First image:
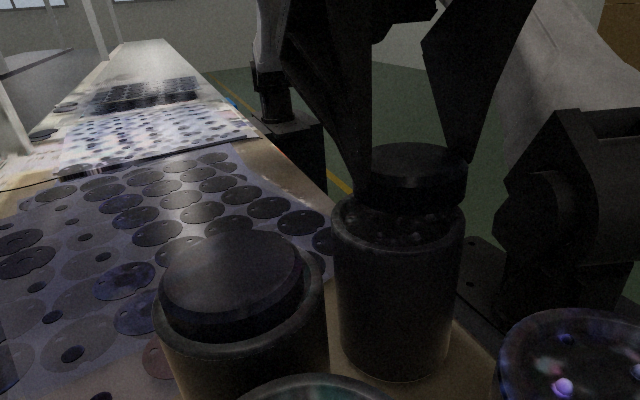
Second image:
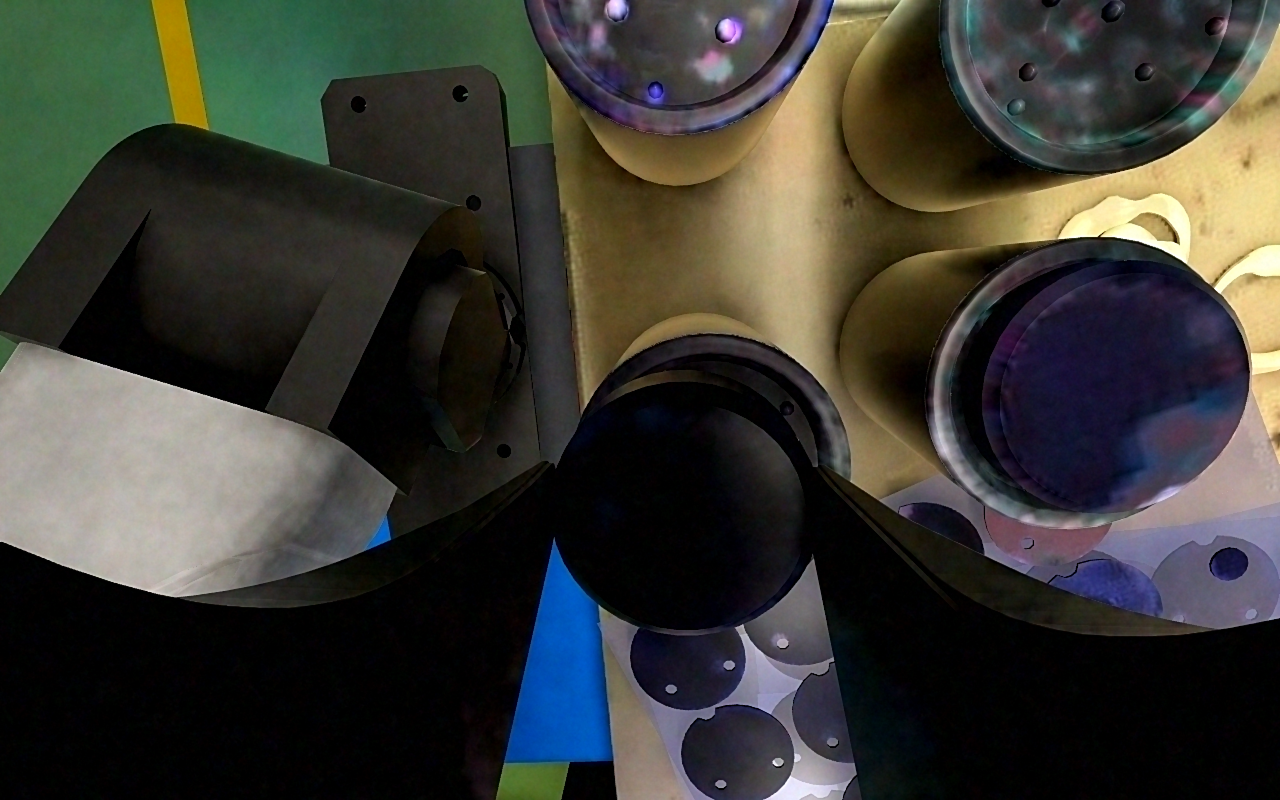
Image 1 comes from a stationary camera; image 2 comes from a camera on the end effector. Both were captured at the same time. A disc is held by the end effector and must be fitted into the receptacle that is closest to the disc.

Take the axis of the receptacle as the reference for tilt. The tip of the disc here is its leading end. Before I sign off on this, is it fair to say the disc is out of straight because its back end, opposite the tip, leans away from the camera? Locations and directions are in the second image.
Yes
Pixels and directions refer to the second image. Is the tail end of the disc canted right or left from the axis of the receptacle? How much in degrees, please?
Left, 1 degree
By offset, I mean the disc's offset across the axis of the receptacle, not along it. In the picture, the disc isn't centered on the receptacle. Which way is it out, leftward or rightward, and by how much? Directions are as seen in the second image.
Leftward, 6 mm
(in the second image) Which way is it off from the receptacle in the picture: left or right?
Left
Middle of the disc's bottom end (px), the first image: [407, 188]
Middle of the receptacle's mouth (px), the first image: [395, 212]
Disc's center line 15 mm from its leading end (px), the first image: [408, 162]
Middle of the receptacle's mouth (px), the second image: [709, 474]
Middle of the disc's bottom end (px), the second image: [683, 491]
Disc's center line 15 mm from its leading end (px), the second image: [683, 515]
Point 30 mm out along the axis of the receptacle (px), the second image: [715, 517]
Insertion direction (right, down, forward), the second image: [0.06, -0.19, 0.98]
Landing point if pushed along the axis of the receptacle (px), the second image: [683, 474]
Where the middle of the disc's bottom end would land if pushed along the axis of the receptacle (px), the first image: [406, 210]
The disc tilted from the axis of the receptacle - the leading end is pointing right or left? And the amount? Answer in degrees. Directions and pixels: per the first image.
0 degrees
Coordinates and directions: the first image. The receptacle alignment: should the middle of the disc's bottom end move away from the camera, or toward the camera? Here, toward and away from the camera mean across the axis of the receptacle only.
Toward
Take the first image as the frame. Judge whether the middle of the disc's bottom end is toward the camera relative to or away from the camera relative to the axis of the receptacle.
Away
